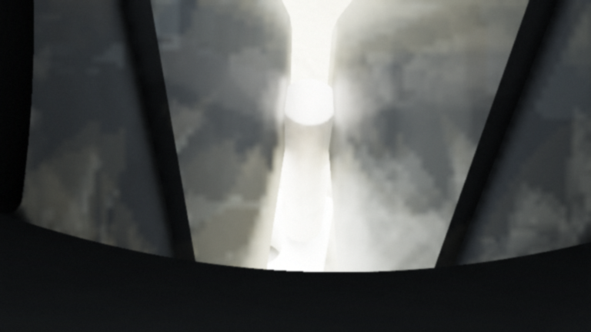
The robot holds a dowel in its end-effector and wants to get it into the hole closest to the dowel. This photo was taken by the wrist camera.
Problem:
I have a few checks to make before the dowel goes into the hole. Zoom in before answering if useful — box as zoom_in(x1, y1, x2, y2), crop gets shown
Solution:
zoom_in(170, 102, 400, 332)
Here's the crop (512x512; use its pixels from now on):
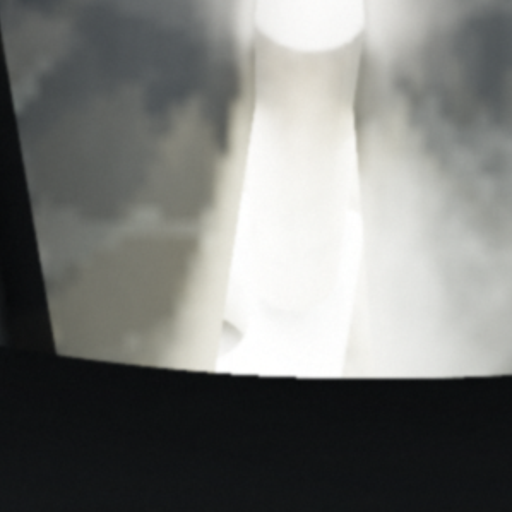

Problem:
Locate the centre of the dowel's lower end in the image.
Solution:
[294, 270]

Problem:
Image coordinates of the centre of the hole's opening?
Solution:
[201, 311]

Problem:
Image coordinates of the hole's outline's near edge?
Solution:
[200, 360]

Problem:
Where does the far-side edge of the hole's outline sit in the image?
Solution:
[201, 263]

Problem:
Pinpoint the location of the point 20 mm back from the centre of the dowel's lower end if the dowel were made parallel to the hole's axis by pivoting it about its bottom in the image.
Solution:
[300, 182]

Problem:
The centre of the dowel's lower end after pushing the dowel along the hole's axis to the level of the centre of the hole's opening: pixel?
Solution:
[293, 284]

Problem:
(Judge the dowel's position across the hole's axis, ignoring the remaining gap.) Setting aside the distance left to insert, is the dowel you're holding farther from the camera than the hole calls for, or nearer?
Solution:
Farther

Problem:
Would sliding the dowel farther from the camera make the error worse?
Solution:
Yes

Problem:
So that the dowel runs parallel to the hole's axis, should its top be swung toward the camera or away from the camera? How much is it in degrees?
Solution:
toward, 1 deg
